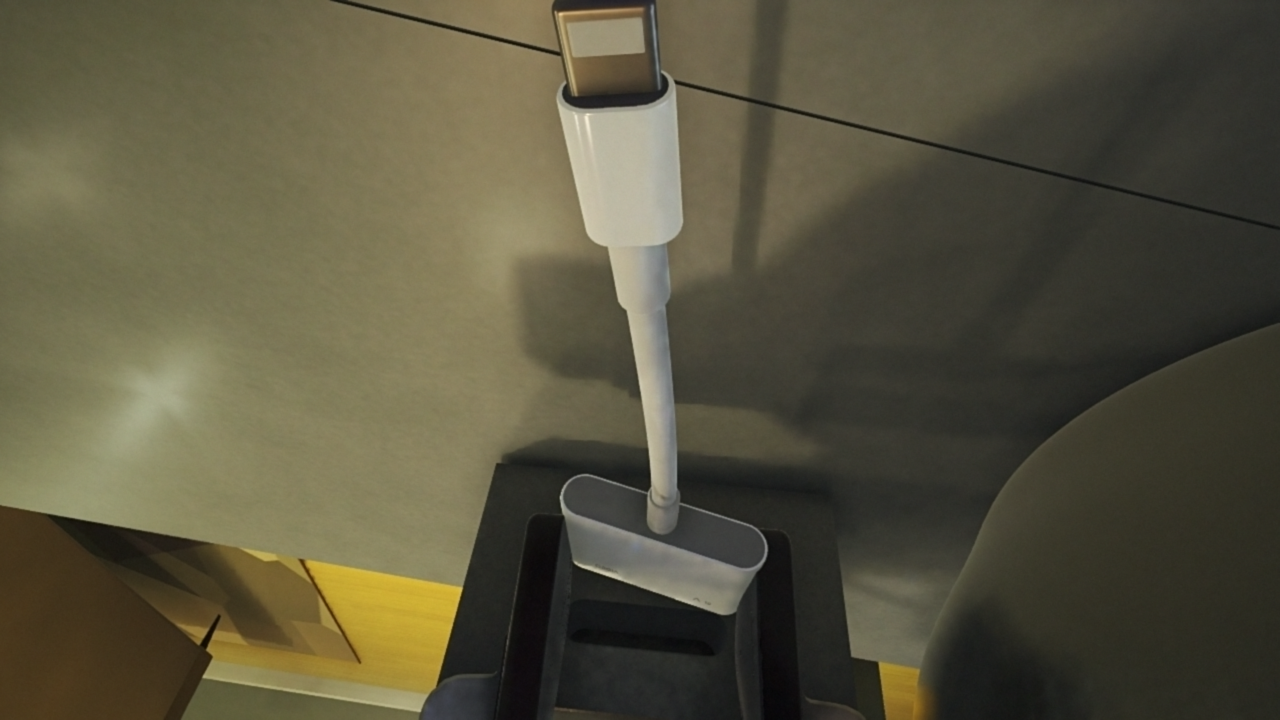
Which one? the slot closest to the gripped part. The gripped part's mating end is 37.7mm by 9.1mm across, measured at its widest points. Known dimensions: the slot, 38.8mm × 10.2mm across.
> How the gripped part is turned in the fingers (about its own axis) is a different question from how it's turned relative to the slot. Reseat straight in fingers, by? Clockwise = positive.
-14°
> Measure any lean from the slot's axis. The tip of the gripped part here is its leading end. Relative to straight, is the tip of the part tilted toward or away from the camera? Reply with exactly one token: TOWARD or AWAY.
AWAY
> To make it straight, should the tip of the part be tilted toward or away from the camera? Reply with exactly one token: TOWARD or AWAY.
TOWARD
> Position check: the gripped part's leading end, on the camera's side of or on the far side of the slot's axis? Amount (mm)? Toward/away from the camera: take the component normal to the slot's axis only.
3.0 mm to the far side
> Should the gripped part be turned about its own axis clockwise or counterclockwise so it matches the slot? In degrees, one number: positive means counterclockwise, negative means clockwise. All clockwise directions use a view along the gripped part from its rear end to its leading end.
13
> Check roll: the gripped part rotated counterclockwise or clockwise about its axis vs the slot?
clockwise
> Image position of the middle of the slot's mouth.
[645, 626]
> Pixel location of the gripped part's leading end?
[654, 570]
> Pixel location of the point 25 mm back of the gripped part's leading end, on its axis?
[662, 520]
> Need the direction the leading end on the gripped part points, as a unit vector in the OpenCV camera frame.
[-0.04, 0.61, 0.79]
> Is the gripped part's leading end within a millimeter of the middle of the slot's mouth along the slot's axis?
no
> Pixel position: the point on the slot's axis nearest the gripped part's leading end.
[651, 584]
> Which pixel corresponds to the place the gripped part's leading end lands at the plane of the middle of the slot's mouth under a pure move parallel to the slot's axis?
[647, 614]
